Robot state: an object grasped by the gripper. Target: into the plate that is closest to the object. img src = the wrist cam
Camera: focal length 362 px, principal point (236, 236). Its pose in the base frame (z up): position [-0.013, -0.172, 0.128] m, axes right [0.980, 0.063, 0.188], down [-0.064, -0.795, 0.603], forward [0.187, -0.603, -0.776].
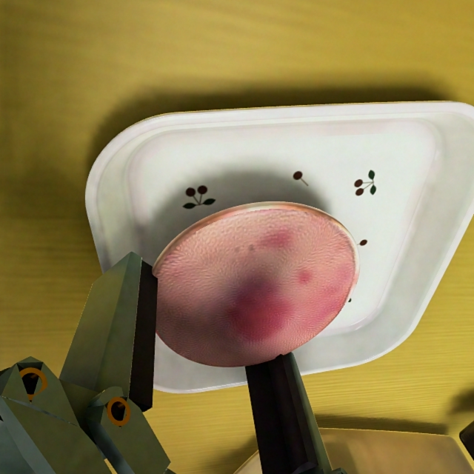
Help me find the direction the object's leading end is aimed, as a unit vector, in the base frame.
[-0.02, -0.03, -1.00]
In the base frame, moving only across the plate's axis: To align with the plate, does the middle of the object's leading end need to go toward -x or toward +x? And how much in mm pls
+x, 19.1 mm
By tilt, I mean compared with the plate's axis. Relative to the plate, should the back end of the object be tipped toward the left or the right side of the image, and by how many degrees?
Toward the left side, 2 degrees
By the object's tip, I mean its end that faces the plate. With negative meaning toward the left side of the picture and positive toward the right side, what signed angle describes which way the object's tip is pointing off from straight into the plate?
-2°
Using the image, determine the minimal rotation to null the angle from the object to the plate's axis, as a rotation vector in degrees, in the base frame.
[2, -1, 0]
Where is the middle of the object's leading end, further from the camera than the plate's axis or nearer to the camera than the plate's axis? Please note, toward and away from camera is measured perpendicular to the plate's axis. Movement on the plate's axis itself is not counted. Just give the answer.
nearer
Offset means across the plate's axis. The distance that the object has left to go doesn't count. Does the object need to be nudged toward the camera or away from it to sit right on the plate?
Away from it
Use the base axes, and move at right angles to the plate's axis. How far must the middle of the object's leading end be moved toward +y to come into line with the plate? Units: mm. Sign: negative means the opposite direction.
-3.6
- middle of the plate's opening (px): (293, 283)
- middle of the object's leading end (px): (255, 293)
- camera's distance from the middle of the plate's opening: 16.1 cm
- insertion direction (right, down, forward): [-0.19, -0.60, 0.78]
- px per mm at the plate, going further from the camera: 1.5
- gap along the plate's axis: 7.1 mm
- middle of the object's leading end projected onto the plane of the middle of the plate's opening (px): (251, 281)
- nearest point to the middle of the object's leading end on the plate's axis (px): (298, 295)
